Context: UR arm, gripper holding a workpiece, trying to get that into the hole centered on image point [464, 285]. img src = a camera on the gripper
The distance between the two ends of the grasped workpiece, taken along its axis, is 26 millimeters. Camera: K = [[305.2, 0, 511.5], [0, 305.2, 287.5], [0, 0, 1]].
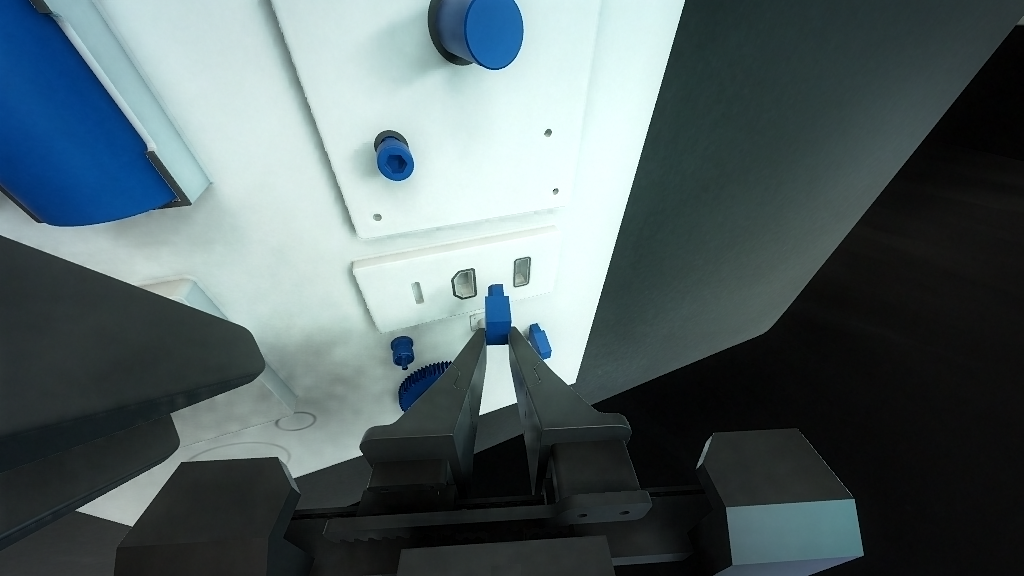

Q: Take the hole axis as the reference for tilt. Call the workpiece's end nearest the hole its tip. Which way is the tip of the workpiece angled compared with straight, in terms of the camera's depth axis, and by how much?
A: Toward the camera, 3°

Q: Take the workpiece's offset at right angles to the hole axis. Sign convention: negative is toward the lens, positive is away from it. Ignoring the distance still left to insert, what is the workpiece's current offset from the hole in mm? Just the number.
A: -1.9

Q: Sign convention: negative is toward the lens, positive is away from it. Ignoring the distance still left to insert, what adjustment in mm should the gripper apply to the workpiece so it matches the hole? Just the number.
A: 1.9

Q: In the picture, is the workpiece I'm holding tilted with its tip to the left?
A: No

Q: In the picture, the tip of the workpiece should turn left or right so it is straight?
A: left

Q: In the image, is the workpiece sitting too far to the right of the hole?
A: Yes
